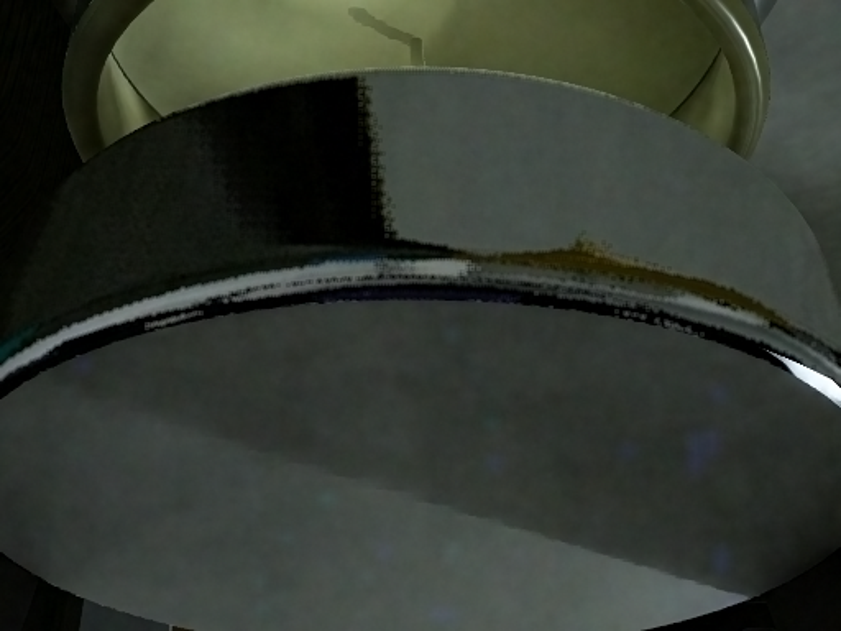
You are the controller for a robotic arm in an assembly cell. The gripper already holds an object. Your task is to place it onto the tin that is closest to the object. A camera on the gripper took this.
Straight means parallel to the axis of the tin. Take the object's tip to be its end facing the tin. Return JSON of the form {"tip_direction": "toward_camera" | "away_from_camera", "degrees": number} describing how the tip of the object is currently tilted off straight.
{"tip_direction": "away_from_camera", "degrees": 16}
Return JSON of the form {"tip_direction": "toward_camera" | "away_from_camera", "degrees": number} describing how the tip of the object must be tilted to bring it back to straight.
{"tip_direction": "toward_camera", "degrees": 16}
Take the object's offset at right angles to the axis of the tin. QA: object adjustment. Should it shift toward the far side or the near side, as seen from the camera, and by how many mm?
Near side, 0.9 mm
